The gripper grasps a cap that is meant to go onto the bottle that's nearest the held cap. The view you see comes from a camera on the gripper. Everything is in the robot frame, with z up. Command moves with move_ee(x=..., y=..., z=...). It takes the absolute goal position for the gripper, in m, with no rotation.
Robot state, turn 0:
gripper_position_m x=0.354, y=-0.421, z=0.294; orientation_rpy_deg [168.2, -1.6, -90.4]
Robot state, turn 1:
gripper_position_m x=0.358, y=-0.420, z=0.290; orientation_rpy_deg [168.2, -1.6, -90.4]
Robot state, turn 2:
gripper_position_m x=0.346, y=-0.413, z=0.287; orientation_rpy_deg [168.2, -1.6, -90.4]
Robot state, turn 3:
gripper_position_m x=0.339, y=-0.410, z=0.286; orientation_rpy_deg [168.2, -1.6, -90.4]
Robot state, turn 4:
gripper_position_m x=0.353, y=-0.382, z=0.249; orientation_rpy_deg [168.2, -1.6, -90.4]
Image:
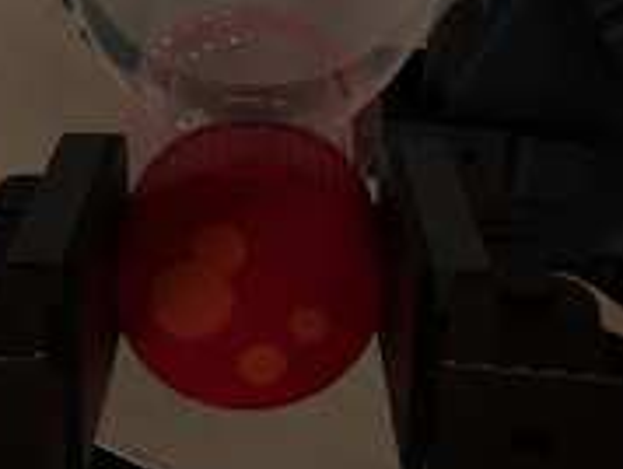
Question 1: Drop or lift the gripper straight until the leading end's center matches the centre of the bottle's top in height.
move_ee(x=0.353, y=-0.382, z=0.242)
